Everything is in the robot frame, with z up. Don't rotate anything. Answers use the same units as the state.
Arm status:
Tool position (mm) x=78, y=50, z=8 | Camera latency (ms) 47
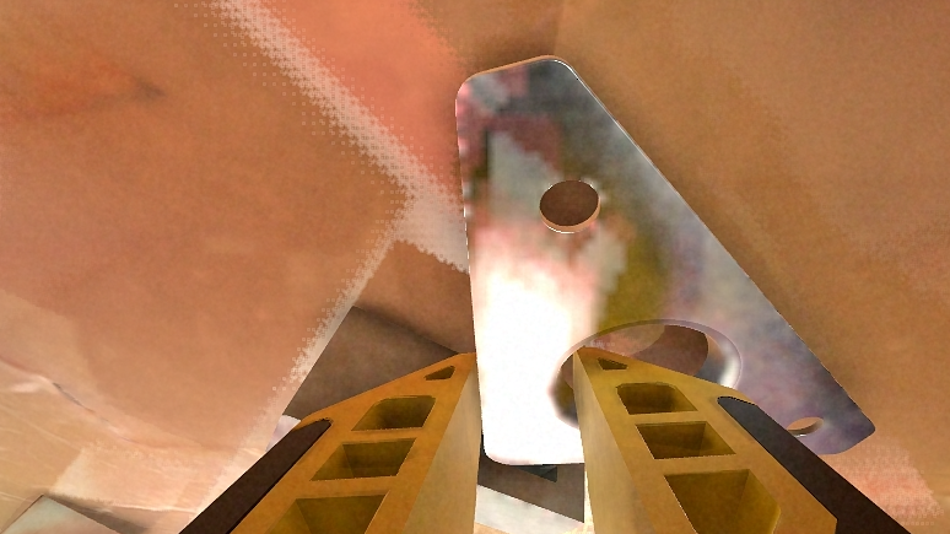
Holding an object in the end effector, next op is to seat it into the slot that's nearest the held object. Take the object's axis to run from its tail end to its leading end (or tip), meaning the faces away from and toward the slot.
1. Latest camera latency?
47 ms
